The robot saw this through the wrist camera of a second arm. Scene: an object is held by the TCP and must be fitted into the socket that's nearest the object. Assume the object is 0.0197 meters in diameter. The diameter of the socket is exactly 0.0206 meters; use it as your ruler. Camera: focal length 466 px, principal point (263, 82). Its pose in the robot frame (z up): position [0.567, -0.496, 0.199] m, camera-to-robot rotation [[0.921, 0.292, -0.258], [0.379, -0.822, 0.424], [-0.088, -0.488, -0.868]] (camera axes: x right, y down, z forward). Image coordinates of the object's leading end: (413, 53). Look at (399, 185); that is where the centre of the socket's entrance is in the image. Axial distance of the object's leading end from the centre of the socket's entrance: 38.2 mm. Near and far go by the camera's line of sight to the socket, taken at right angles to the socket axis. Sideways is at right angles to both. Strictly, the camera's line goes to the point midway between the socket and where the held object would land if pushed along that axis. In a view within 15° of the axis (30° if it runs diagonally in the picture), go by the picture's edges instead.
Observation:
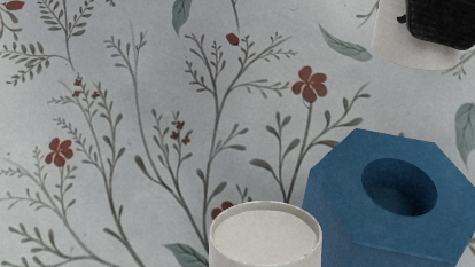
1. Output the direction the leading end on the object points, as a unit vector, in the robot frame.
[0.09, -0.59, -0.80]
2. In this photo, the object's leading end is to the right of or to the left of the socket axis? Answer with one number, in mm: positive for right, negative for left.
-7.4
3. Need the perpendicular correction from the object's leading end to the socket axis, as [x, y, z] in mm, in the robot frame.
[7.2, -3.2, 1.6]
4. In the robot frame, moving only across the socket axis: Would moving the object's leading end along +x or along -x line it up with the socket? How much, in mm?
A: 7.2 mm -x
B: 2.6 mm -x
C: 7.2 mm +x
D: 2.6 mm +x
C
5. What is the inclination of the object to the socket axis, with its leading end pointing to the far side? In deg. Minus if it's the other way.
-9
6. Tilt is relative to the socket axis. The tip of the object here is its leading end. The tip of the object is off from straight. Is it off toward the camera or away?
toward
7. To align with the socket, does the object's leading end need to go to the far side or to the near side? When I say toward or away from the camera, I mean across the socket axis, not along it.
near side
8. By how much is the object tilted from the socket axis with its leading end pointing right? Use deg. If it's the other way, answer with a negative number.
6
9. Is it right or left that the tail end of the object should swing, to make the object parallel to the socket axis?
right
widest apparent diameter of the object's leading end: 88 px
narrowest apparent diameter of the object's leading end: 28 px
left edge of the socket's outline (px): (362, 170)
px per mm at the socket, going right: 3.9
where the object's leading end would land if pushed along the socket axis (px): (375, 167)
